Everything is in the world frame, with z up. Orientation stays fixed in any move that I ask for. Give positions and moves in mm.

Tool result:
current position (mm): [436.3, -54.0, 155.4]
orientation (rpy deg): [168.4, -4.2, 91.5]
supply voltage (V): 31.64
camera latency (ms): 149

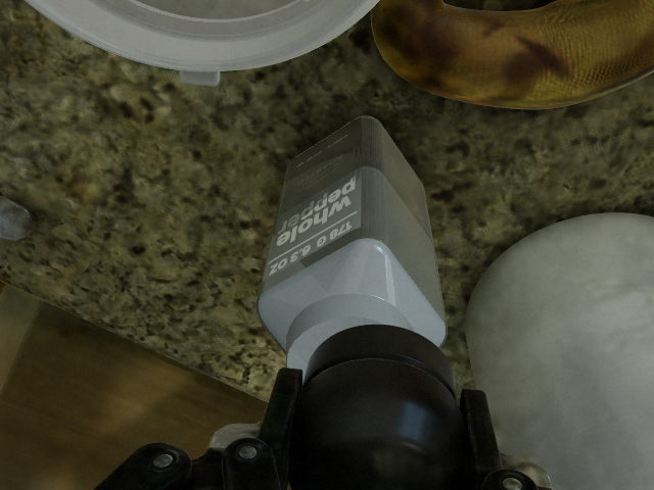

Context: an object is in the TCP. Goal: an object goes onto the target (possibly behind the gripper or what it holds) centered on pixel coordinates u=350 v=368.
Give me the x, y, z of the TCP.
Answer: [436.3, -54.0, 155.4]
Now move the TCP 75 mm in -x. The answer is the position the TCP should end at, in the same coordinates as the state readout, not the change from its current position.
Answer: [361.3, -54.0, 155.4]
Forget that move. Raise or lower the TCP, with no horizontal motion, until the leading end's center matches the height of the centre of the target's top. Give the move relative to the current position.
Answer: [0.0, 0.0, -4.4]
